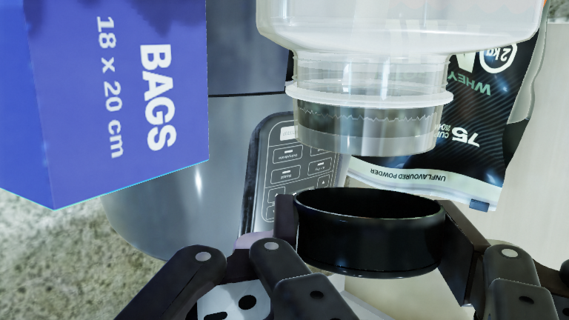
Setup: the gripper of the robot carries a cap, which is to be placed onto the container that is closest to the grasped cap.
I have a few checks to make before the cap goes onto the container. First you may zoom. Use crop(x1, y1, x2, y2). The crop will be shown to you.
crop(240, 10, 550, 320)
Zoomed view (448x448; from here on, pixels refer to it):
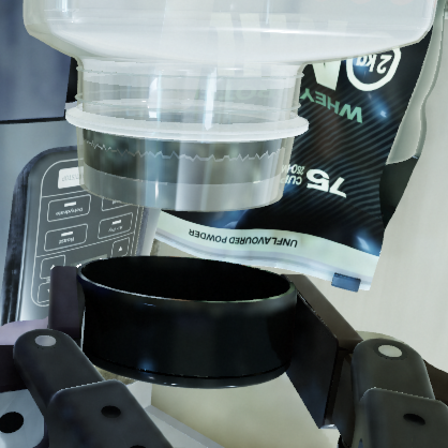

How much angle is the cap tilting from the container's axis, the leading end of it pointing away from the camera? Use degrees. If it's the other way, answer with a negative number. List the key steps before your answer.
Leading end at (182, 275)
10 mm back along its center line: (180, 313)
If it were straight, that would be at (179, 311)
The difference has a component of 2.6 px toward the camera
At about 1.61 px/mm, that's 2.6 / 1.61 = 1.6 mm
Its tail end leans asin(1.6 / 10) = 9° that way, so its leading end points away from the camera
Answer: 9

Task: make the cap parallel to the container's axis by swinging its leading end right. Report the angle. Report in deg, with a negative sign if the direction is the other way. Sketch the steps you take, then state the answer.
Leading end at (182, 275)
10 mm back along its center line: (180, 313)
If it were straight, that would be at (179, 311)
The difference has a component of 0.5 px right
At about 3.98 px/mm, that's 0.5 / 3.98 = 0.1 mm
Its tail end leans asin(0.1 / 10) = 1° that way, so its leading end points left
Answer: 1

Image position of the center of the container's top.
(178, 185)

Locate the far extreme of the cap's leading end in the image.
(183, 256)

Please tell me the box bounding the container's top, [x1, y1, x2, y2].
[79, 165, 283, 211]

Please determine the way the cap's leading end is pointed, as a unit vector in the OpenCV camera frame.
[0.04, -0.99, -0.12]

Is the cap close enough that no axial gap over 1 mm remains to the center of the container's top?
No

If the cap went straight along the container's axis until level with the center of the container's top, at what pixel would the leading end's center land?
(189, 186)

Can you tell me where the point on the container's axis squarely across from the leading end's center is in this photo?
(172, 273)
